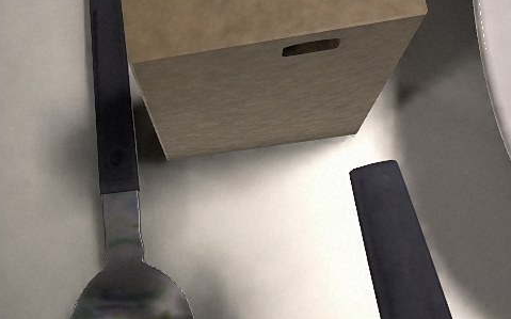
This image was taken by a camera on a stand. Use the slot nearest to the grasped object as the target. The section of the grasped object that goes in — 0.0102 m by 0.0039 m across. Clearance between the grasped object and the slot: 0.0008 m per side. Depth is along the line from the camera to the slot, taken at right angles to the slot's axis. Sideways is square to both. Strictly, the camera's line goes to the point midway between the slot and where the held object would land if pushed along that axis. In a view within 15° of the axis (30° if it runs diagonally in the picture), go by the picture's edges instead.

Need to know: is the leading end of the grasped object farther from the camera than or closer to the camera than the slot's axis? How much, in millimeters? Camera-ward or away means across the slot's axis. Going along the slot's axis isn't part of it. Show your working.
Leading end at (371, 164), slot at (311, 47)
Gap along the axis ≈ 27.2 mm
Pushed straight in, it lands at (346, 37)
Its miss has a component of 1.1 px closer to the camera
Scale that way ≈ 2.0 px/mm
Offset = 1.1 / 2.0 = 0.6 mm
Final answer: 0.6 mm closer
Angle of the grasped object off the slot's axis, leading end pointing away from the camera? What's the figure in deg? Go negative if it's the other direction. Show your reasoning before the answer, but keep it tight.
If it were straight, the grasped object would be seen about 77° from end-on
It's seen about 67° from end-on
Its back end leans 77 - 67 = 10° closer to the camera, so its leading end points farther from the camera
Final answer: 10
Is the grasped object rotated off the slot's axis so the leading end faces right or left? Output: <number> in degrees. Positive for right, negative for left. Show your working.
Leading end at (371, 164)
20 mm back along its center line: (399, 262)
If it were straight, that would be at (392, 266)
The difference has a component of 7.3 px right
At about 5.87 px/mm, that's 7.3 / 5.87 = 1.2 mm
Its back end leans asin(1.2 / 20) = 3° that way, so its leading end points left
Final answer: -3
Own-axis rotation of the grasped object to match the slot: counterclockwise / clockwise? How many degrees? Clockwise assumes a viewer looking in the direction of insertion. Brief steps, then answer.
Across its leading end, its midline runs from (347, 170) to (396, 158)
Matched to the slot, that would run from (347, 168) to (395, 160)
So it's rolled about 12° counterclockwise
Final answer: 12° clockwise
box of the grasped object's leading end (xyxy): [347, 156, 396, 172]
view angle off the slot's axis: 66°
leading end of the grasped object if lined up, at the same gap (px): (334, 171)
